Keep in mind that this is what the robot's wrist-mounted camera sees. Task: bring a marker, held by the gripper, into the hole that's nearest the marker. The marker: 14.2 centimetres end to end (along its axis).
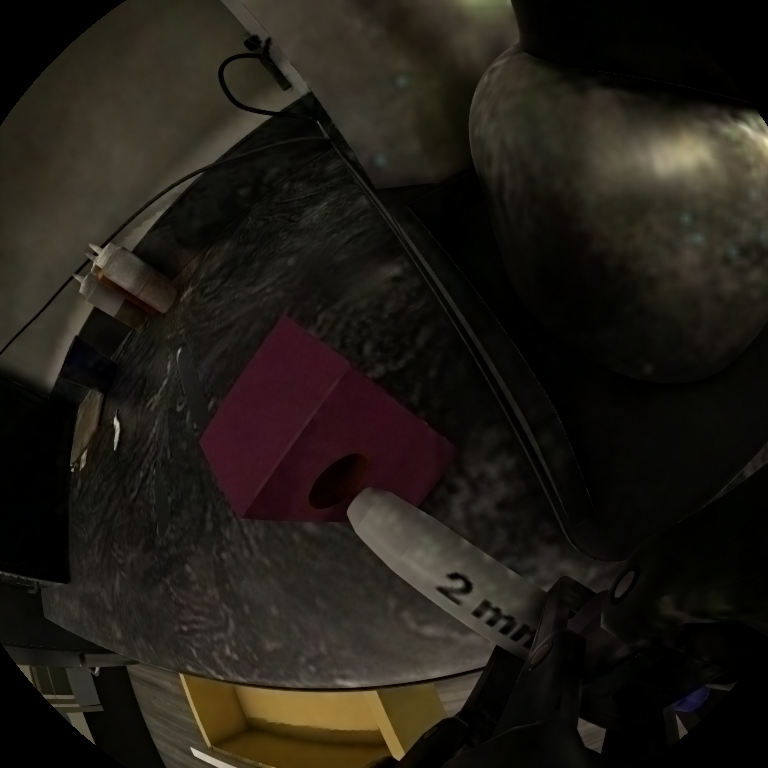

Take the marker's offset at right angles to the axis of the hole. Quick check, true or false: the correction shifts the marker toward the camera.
True

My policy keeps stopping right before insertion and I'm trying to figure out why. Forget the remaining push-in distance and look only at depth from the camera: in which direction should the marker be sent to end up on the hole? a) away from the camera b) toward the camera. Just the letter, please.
b

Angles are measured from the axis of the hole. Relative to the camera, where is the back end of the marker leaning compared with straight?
Away from the camera

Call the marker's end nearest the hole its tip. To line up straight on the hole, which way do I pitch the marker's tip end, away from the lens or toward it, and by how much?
Away from the lens, 7°

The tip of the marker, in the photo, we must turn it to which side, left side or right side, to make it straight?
right

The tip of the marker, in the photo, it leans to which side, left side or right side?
left
